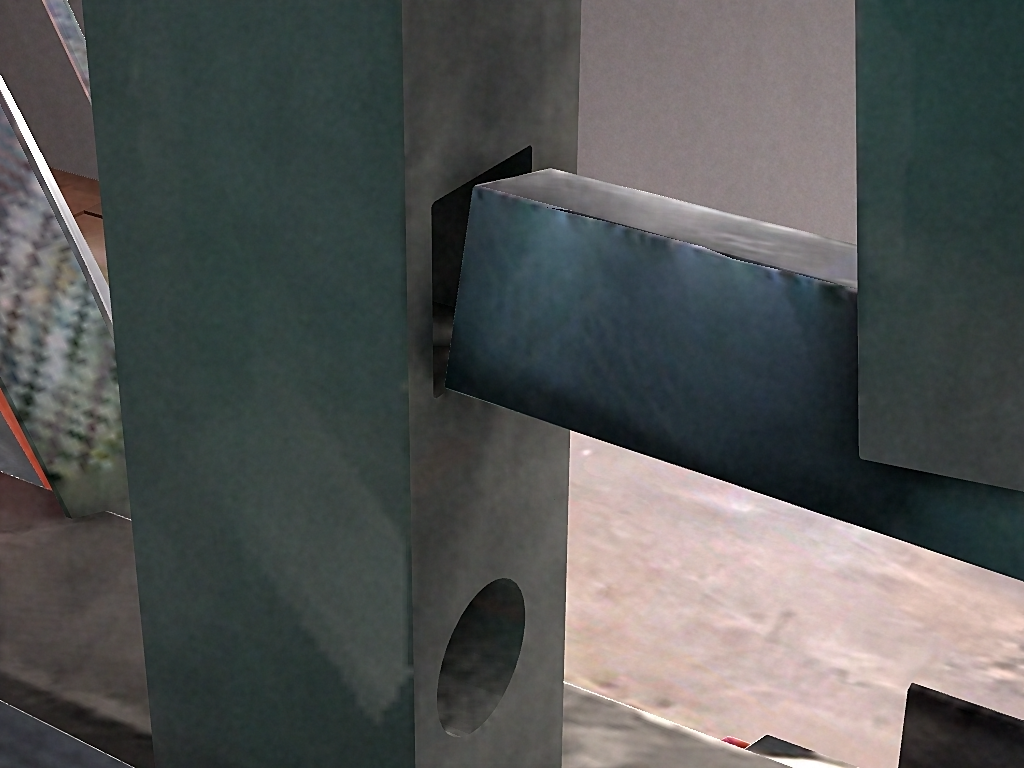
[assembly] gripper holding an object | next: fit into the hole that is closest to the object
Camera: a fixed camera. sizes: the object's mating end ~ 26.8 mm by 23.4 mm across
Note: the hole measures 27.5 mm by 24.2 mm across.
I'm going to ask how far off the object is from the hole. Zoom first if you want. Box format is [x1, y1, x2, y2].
[330, 60, 920, 650]
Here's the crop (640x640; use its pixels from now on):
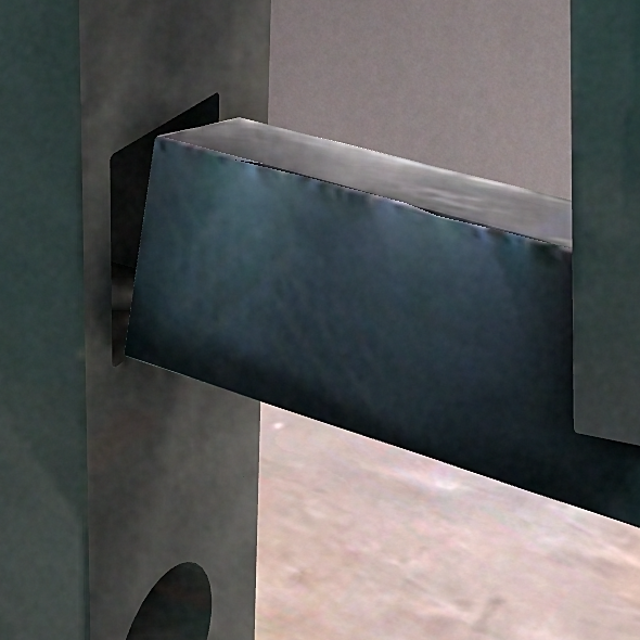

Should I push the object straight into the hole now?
Not yet. Twist the object 13° anticlockwise, as seen from its back end. Then guide it straight in.

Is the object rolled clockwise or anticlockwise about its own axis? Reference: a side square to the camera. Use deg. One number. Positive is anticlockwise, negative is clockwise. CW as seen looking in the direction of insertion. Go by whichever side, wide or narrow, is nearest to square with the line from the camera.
+16
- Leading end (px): (179, 233)
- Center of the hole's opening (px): (166, 228)
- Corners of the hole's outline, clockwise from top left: (109, 155), (219, 90), (216, 293), (112, 369)
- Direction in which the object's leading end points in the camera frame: [-0.85, -0.27, 0.44]
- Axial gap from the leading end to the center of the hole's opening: 1.9 mm
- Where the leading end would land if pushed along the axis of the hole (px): (165, 229)
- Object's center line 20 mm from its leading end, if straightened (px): (325, 272)
